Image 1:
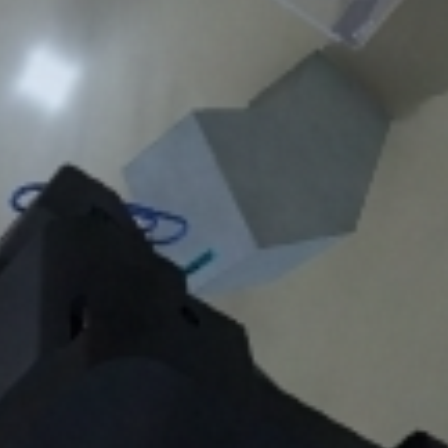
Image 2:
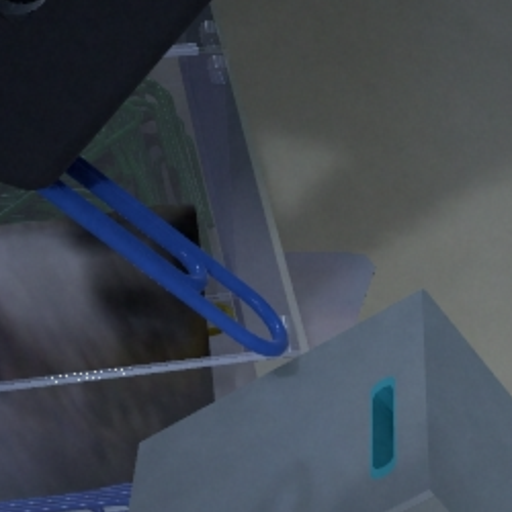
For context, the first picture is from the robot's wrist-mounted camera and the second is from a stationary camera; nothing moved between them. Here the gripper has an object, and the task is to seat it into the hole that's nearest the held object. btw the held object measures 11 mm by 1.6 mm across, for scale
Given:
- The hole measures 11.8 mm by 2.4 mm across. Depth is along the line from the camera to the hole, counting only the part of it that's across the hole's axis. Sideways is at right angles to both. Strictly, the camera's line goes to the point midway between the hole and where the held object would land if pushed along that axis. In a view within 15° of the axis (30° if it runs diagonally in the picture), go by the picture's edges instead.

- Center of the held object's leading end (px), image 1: (182, 235)
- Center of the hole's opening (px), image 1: (198, 263)
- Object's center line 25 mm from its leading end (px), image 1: (105, 215)
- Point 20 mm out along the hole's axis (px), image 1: (140, 273)
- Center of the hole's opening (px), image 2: (383, 426)
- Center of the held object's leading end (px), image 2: (286, 346)
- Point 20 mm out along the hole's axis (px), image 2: (255, 283)
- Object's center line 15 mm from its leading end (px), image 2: (161, 251)
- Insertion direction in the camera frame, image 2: [0.52, 0.63, 0.58]
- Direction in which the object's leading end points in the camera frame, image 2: [0.72, 0.57, 0.40]
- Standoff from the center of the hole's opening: 8.7 mm
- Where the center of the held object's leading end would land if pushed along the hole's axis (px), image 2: (339, 404)
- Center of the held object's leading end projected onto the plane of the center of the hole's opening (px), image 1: (206, 232)
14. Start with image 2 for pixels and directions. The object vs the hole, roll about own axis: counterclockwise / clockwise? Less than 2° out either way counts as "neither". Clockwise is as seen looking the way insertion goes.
Counterclockwise
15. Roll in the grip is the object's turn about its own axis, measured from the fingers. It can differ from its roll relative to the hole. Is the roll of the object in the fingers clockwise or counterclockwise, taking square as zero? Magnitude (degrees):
6° clockwise
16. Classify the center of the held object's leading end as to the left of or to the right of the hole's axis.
Left
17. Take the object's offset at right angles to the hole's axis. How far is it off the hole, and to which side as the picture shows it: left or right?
1.7 mm to the left
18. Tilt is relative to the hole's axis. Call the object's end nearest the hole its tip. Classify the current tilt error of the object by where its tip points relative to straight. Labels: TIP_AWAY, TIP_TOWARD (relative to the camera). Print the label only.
TIP_TOWARD
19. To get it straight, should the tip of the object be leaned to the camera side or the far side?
Lean it 12° to the far side.
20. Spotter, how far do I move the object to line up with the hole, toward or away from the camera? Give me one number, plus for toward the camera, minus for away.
+8.4 mm
